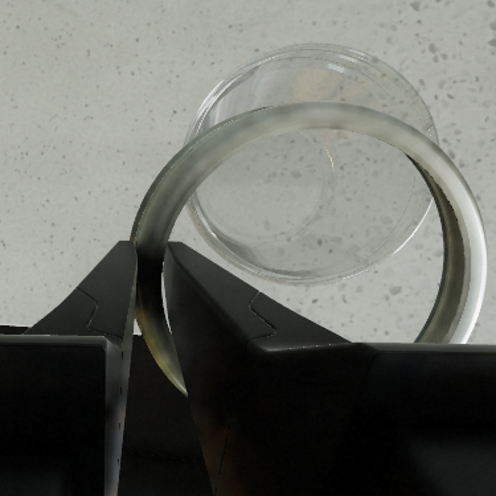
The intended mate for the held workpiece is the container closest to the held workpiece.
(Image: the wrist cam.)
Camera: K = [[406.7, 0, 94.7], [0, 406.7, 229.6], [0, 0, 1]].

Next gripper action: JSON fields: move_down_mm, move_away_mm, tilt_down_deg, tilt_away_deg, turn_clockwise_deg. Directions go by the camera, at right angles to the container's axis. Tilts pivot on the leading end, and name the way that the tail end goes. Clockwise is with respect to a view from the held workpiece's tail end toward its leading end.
{"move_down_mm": -31.5, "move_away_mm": 14.6, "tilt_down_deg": -5, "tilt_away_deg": -7, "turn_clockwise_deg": 0}
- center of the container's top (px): (307, 165)
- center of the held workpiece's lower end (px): (284, 267)
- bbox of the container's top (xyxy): [184, 41, 442, 285]
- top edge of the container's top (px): (310, 41)
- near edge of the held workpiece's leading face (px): (126, 269)
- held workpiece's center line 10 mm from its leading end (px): (301, 276)
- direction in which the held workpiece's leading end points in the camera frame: [0.03, -0.14, 0.99]
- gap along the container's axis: 26.7 mm
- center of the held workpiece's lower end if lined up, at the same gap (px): (343, 154)
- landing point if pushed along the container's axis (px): (261, 257)
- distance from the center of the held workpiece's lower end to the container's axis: 34.7 mm
